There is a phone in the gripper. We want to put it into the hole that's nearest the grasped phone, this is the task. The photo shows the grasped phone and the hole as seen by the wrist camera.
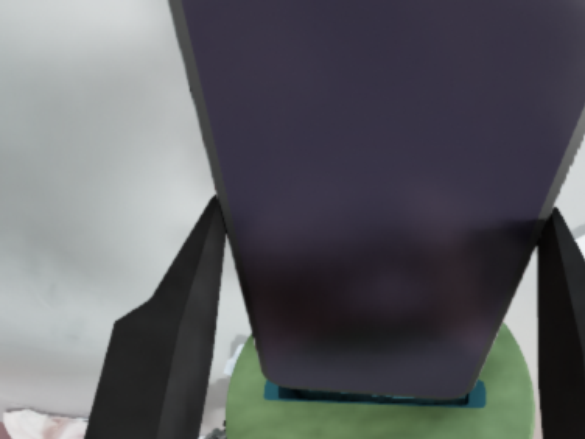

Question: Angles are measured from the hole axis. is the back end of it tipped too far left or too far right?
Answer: right
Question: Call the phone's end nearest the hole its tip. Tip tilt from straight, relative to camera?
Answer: 6° toward the camera.
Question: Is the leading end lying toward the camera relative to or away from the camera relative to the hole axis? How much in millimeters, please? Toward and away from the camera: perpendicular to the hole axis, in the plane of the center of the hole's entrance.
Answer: toward, 2.0 mm
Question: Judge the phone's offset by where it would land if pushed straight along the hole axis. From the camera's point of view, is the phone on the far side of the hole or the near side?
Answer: The near side
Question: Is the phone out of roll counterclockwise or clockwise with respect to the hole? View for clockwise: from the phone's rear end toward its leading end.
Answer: counterclockwise
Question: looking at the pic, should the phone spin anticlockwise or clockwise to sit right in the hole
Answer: clockwise
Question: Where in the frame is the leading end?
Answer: x=365, y=385
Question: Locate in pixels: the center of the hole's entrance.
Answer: x=368, y=389
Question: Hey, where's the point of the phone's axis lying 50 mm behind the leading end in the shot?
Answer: x=372, y=288
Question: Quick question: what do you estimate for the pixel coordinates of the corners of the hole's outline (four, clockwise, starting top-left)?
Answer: x=280, y=375, x=468, y=379, x=469, y=405, x=276, y=398
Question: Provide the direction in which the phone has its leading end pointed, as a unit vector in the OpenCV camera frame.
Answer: [0.02, 0.65, 0.76]
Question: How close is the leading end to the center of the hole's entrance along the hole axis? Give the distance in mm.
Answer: 10.6 mm
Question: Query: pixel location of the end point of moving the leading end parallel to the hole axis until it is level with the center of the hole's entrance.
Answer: x=369, y=395
